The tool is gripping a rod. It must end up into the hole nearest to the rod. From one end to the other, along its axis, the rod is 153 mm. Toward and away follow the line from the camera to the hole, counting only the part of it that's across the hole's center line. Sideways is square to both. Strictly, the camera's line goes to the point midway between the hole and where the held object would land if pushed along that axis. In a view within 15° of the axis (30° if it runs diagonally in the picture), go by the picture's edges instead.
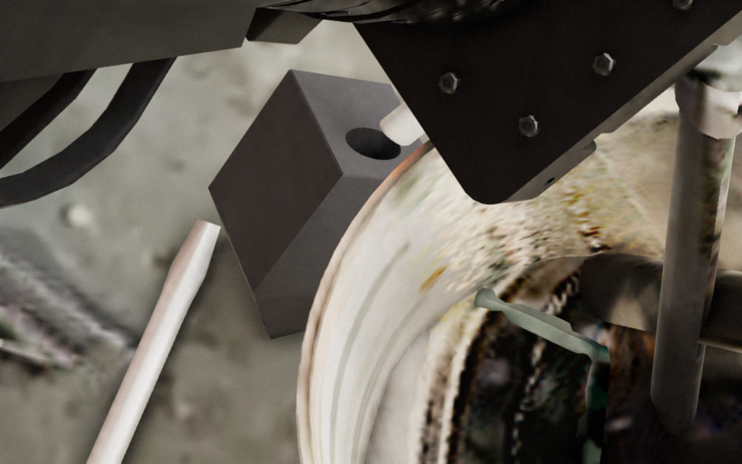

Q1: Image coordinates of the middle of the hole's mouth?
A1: (373, 143)
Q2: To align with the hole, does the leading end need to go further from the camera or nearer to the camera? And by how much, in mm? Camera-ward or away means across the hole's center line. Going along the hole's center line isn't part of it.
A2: further, 2.1 mm
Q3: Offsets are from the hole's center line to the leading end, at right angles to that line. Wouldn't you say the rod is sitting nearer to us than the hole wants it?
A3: Yes
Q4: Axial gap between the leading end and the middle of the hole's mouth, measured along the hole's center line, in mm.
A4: 6.6 mm
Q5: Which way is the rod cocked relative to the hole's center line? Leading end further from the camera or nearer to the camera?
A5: nearer
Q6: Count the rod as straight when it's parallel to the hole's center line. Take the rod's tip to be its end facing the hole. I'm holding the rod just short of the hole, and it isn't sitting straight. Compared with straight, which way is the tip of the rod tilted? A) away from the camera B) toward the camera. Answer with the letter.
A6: B
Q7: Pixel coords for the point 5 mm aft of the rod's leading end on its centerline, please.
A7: (408, 122)
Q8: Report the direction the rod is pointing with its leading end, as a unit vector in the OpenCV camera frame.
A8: [-0.75, 0.58, 0.33]
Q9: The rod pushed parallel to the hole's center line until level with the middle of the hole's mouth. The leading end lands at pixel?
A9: (378, 153)
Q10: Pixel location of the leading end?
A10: (392, 134)
